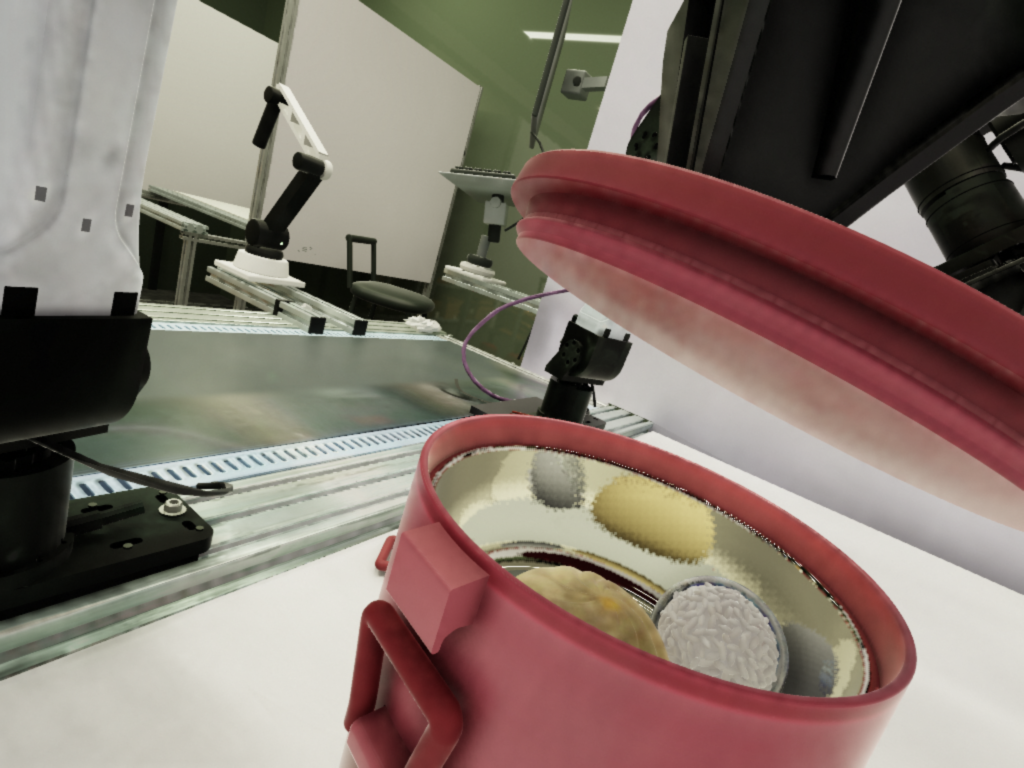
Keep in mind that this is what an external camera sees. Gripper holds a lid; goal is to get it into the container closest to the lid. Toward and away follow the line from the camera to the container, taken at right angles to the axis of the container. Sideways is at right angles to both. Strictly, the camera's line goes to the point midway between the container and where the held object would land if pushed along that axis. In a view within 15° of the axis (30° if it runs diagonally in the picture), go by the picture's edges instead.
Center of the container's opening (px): [648, 507]
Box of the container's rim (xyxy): [429, 415, 905, 696]
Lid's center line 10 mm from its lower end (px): [760, 342]
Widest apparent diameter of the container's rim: 521 px
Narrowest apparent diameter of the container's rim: 188 px
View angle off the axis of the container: 69°
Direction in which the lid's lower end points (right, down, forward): [-0.51, 0.85, 0.12]
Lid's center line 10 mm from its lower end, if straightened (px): [753, 338]
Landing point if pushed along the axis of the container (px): [670, 540]

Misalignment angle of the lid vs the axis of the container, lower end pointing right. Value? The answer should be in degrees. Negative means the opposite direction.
-10

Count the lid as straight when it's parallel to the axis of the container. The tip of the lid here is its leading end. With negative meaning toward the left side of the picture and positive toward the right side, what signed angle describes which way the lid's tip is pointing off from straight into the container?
-10°

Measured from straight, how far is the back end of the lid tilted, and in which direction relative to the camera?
11°, away from the camera

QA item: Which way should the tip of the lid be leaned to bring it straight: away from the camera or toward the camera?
The tip should be leaned 11° away from the camera.

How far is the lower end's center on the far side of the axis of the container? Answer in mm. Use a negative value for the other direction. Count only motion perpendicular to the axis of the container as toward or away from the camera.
-16

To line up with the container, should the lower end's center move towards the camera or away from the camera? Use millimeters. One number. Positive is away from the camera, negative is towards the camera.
+16
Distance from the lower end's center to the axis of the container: 19 mm
